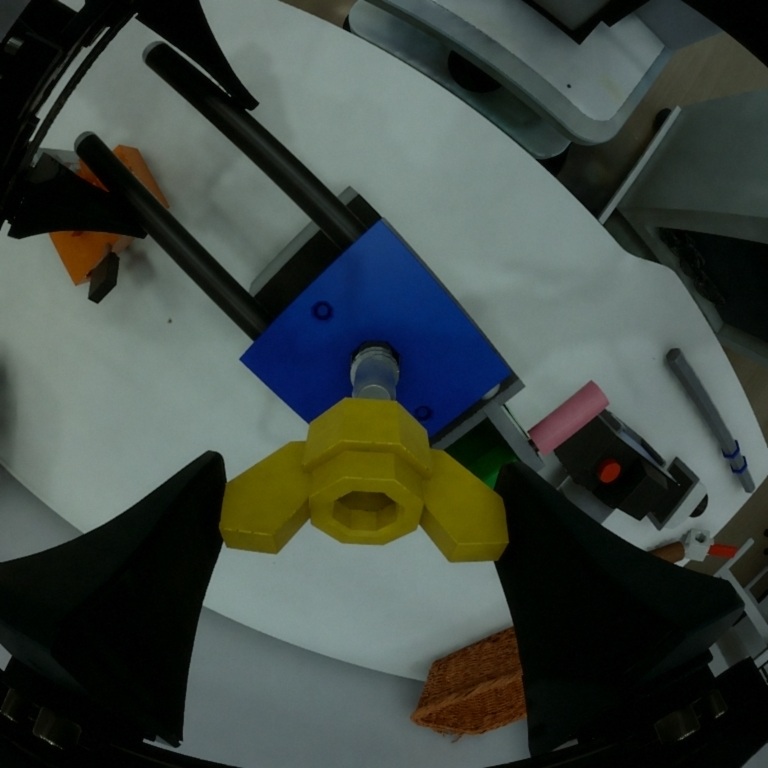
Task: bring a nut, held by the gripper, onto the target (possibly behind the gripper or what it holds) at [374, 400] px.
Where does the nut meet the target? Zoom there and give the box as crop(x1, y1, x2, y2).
crop(240, 360, 470, 590)
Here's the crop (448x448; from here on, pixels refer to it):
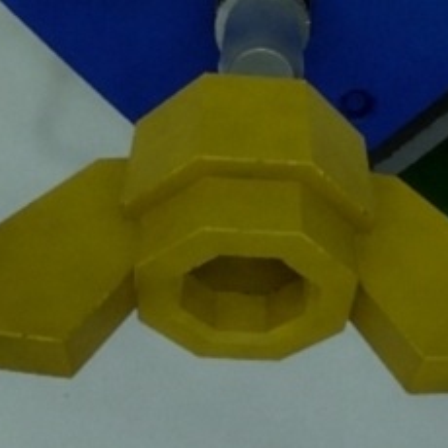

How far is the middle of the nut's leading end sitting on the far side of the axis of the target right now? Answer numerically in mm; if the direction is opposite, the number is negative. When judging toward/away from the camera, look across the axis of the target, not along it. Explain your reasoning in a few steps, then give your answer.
Leading end at (247, 163), target at (261, 79)
Gap along the axis ≈ 24.8 mm
Pushed straight on, it lands at (251, 90)
Its miss has a component of 11.2 px farther from the camera
Scale that way ≈ 4.89 px/mm
Offset = 11.2 / 4.89 = 2.3 mm
Answer: 2.3

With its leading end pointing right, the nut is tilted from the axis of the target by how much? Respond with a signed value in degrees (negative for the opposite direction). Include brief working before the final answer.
Leading end at (247, 163)
30 mm back along its center line: (244, 322)
If it were straight, that would be at (240, 294)
The difference has a component of 4.2 px right
At about 8.13 px/mm, that's 4.2 / 8.13 = 0.5 mm
Its back end leans asin(0.5 / 30) = 1° that way, so its leading end points left
Answer: -1

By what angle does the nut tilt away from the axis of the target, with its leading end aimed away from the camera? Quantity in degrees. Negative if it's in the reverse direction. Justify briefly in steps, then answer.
If it were straight, the nut would be seen about 33° from end-on
It's seen about 42° from end-on
Its back end leans 42 - 33 = 9° farther from the camera, so its leading end points closer to the camera
Answer: -9
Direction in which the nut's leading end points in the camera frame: [-0.02, -0.55, 0.83]
